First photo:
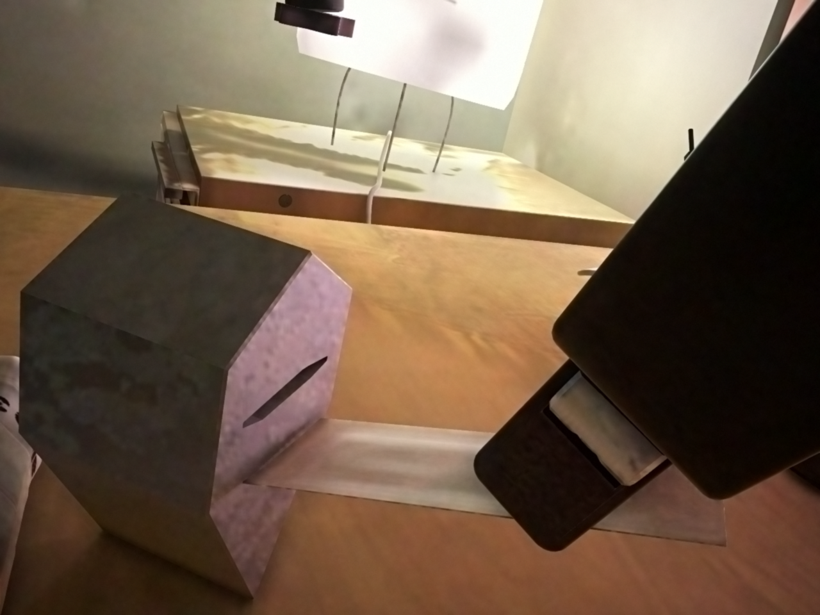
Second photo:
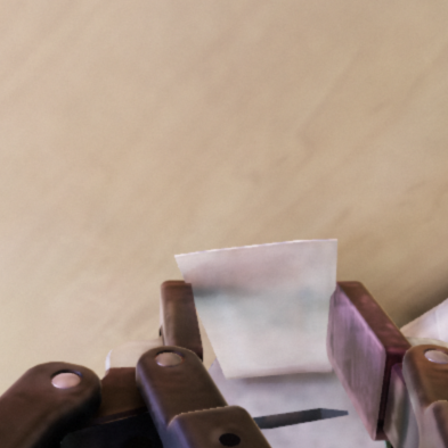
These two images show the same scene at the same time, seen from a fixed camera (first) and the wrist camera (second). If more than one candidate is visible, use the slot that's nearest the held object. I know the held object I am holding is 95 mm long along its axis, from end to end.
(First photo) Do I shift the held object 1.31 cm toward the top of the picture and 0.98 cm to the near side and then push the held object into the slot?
No. Tilt the held object's rear end 14° toward the bottom of the picture and 12° to the far side, pivoting on its leading end. Then make that move, and push it straight in.
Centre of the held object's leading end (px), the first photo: [285, 448]
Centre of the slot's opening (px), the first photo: [289, 388]
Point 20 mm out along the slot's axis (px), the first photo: [368, 418]
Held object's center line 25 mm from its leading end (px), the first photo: [381, 459]
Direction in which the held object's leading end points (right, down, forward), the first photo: [-0.93, -0.02, 0.37]
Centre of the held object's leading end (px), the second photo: [278, 374]
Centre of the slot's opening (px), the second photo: [286, 419]
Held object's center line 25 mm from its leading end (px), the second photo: [274, 350]
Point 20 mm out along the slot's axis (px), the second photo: [278, 384]
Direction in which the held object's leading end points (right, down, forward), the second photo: [0.17, 0.50, 0.85]
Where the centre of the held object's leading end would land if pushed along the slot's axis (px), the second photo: [278, 376]
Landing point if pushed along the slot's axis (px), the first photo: [280, 446]
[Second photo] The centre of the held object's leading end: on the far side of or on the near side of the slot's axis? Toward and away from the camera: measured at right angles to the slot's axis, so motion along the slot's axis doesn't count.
Far side
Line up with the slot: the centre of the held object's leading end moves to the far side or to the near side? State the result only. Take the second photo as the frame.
Near side
